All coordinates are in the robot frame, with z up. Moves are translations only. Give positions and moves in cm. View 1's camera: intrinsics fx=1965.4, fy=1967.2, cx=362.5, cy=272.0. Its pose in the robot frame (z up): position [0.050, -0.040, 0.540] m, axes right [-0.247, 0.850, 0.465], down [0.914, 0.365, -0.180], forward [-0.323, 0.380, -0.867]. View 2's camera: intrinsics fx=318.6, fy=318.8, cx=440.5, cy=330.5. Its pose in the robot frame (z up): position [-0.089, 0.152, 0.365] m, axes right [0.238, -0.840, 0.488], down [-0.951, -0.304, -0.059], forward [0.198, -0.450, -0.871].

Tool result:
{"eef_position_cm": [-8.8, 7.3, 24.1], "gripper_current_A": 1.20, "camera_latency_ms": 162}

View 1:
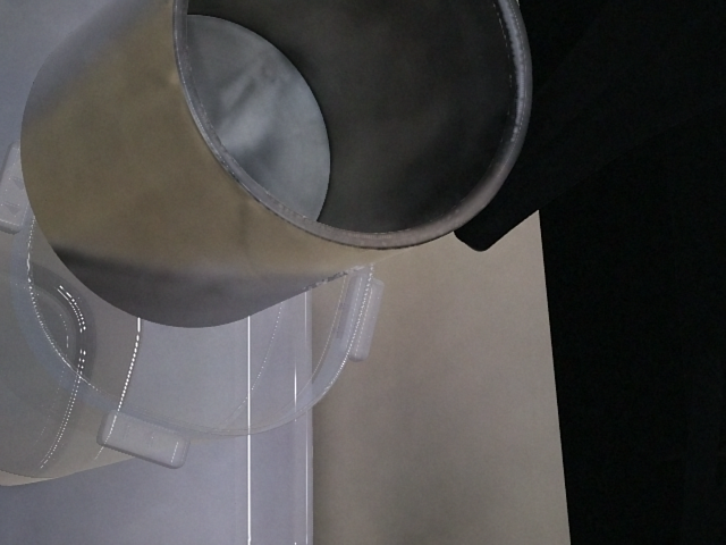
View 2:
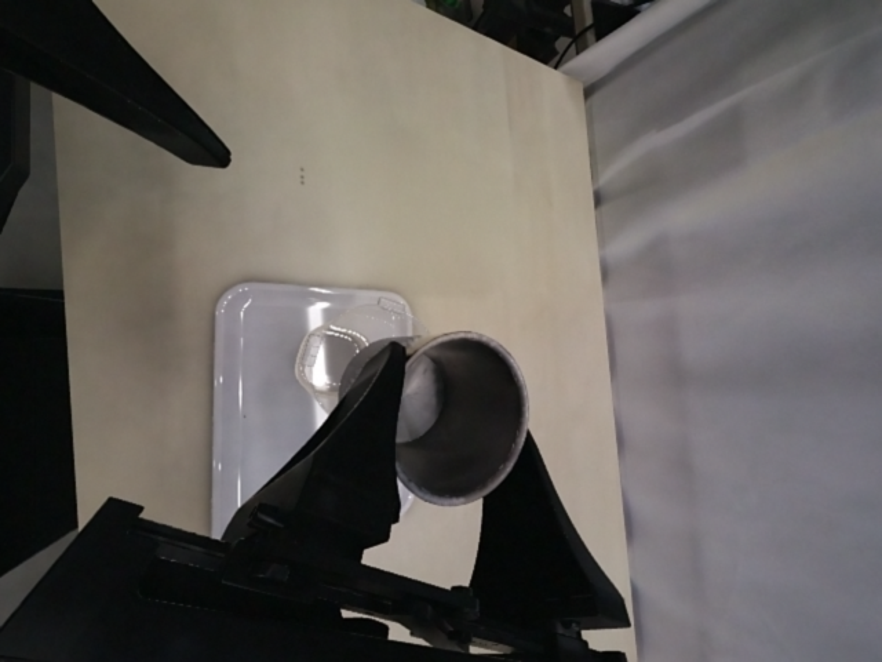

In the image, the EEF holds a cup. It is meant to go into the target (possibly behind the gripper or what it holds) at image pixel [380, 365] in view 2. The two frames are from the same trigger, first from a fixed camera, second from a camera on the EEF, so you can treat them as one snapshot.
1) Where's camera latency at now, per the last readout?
162 ms
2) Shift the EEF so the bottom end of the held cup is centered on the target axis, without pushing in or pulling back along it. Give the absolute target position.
[-7.4, 8.6, 24.1]
